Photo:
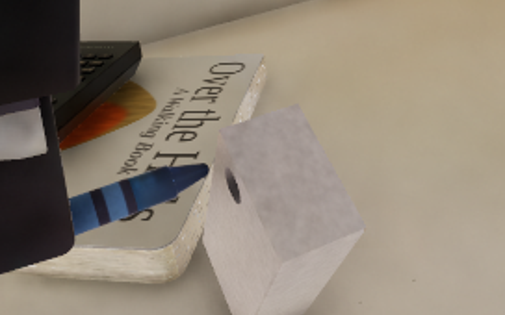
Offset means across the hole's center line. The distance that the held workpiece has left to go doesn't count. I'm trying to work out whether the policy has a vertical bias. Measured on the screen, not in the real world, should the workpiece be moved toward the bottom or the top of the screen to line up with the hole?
Bottom
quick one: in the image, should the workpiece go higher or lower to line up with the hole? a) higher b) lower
b
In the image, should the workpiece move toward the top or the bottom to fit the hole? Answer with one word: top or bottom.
bottom
